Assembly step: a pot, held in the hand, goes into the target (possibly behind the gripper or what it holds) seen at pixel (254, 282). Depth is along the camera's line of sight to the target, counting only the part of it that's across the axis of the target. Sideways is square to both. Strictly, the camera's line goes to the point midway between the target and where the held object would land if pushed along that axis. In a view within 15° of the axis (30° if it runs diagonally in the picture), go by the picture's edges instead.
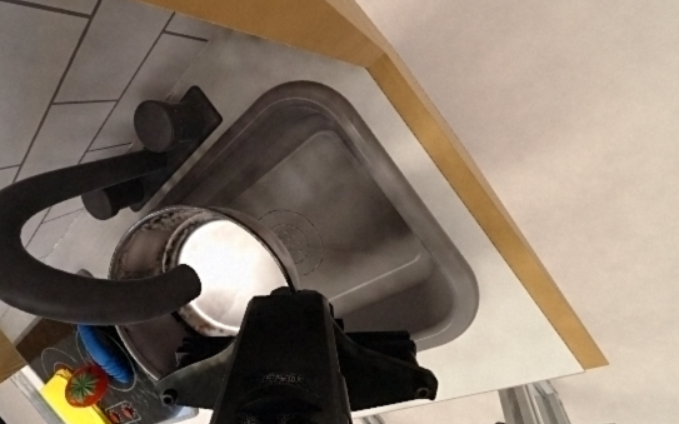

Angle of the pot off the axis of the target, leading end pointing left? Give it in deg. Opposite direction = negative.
1

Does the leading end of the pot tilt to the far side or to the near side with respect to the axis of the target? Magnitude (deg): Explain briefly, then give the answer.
Leading end at (231, 276)
30 mm back along its center line: (211, 297)
If it were straight, that would be at (205, 302)
The difference has a component of 6.9 px to the near side
At about 1.11 px/mm, that's 6.9 / 1.11 = 6.2 mm
Its tail end leans asin(6.2 / 30) = 12° that way, so its leading end points to the far side
=> 12° to the far side

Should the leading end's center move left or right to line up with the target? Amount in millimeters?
14.7 mm right

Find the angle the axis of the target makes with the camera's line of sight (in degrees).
44

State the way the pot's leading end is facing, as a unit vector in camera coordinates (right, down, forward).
[0.24, -0.21, 0.95]

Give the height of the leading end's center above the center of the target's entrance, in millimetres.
10.6

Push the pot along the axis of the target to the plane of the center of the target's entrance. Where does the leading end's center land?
(239, 268)
